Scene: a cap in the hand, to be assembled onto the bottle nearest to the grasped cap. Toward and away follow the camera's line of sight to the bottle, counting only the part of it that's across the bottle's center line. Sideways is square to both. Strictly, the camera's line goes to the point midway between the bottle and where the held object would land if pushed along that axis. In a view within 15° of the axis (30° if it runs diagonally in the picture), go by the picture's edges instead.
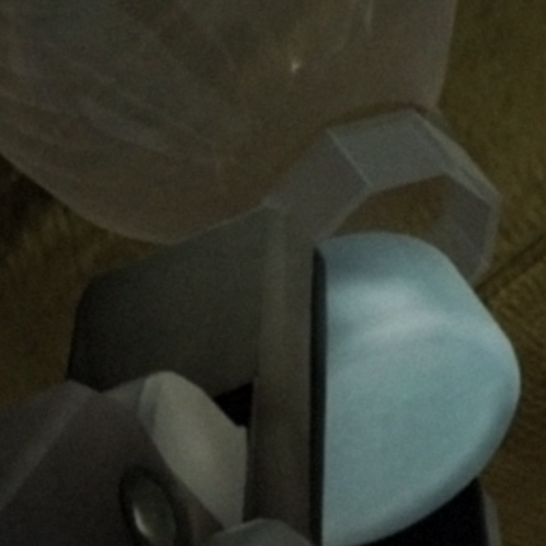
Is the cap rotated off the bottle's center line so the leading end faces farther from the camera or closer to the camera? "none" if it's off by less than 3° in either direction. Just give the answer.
none

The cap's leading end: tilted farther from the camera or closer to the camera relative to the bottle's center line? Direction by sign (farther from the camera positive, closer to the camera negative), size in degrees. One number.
1
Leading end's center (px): (323, 354)

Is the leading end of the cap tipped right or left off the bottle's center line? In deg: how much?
1° right
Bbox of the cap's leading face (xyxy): [177, 229, 463, 466]
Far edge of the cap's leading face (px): (379, 428)
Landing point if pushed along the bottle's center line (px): (284, 294)
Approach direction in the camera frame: [-0.42, -0.69, 0.60]
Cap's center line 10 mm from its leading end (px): (368, 426)
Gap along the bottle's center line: 9.1 mm

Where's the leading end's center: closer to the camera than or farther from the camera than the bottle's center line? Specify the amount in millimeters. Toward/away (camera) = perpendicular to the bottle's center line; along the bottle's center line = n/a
5.9 mm closer
